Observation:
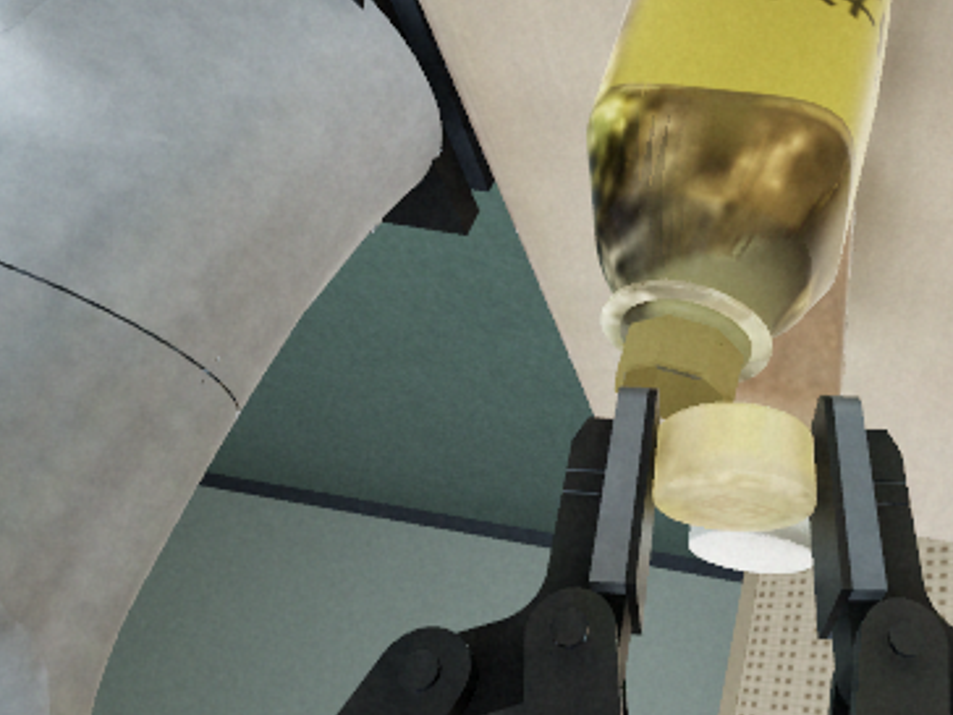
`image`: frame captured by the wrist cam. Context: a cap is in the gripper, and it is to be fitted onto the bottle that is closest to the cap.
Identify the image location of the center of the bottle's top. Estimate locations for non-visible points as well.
(672, 395)
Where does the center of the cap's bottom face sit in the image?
(734, 437)
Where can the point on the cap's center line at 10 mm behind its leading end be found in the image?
(732, 486)
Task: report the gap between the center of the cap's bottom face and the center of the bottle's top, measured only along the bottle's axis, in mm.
6.8 mm
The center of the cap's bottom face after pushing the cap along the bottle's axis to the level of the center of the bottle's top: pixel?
(740, 406)
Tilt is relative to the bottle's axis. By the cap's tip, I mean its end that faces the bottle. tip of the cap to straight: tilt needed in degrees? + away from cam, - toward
-2°
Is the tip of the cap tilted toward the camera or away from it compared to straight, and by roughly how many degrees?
Away from the camera, 2°
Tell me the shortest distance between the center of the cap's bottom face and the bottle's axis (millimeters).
13.6 mm
